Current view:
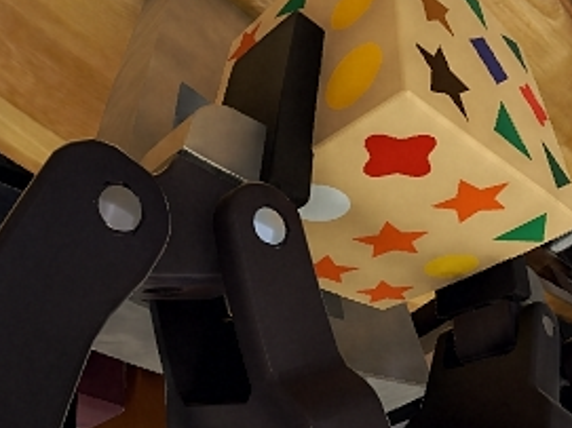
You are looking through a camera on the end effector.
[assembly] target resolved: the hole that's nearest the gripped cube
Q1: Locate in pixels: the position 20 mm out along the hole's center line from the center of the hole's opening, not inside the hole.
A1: (303, 163)

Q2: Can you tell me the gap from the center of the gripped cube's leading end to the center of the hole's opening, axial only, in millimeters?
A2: 22.0

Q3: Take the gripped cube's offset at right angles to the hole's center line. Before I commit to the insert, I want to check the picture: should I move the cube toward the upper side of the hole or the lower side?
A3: Move it toward the upper side in the picture.

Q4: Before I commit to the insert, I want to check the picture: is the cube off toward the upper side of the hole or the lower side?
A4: It's off toward the lower side in the picture.

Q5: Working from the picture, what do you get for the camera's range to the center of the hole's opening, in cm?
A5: 15.1 cm

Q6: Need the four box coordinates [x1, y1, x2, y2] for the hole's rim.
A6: [159, 79, 346, 321]

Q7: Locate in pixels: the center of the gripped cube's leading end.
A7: (299, 178)

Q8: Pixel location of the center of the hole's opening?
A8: (256, 200)

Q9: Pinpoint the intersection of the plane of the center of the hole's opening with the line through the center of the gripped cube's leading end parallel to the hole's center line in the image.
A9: (243, 221)

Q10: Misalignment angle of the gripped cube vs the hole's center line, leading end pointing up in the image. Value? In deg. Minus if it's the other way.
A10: +4

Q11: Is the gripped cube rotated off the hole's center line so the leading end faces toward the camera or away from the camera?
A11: Away

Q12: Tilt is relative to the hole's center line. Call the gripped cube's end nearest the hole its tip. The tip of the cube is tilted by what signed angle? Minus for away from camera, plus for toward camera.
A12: -14°

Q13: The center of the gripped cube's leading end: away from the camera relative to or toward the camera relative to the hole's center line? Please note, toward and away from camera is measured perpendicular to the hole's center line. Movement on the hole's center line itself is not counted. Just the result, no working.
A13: Toward

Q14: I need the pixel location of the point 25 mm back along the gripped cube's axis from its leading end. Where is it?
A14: (371, 134)

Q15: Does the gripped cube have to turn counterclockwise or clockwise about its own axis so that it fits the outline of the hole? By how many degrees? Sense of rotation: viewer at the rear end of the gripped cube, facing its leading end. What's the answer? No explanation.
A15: 1 degree counterclockwise

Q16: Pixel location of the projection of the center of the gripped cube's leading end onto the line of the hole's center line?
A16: (308, 159)

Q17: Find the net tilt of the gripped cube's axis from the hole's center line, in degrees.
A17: 14
